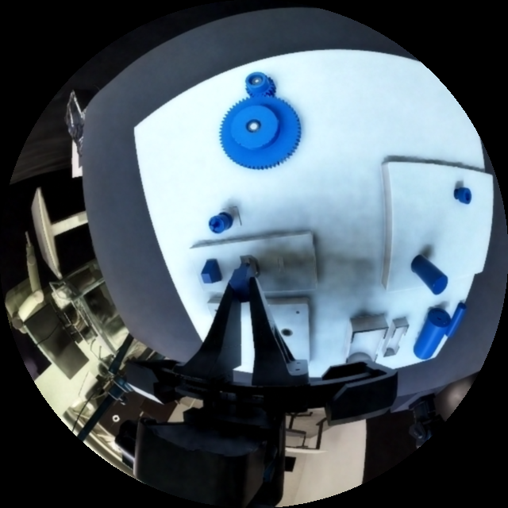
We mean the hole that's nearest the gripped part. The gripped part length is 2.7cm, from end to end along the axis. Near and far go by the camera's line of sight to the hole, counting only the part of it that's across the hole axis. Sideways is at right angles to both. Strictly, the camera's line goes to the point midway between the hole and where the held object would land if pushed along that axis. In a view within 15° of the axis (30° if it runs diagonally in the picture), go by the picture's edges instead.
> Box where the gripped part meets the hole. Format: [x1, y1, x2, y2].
[190, 230, 290, 330]
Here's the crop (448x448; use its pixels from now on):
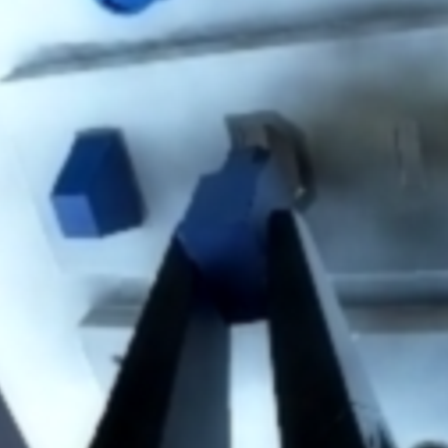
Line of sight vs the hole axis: 33°
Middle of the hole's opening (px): [273, 167]
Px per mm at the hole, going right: 5.1
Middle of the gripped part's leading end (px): [263, 182]
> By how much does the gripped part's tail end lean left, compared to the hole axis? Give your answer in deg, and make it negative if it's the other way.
-10
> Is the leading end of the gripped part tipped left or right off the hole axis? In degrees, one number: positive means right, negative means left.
-10
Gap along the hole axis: 6.7 mm
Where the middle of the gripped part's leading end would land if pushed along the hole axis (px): [274, 166]
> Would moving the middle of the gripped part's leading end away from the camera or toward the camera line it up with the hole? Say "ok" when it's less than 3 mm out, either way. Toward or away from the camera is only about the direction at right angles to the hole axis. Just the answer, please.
ok
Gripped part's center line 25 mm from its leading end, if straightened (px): [215, 254]
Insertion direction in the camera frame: [0.28, -0.38, 0.88]
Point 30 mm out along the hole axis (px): [218, 249]
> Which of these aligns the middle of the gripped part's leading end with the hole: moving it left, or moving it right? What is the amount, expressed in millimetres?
0.0 mm
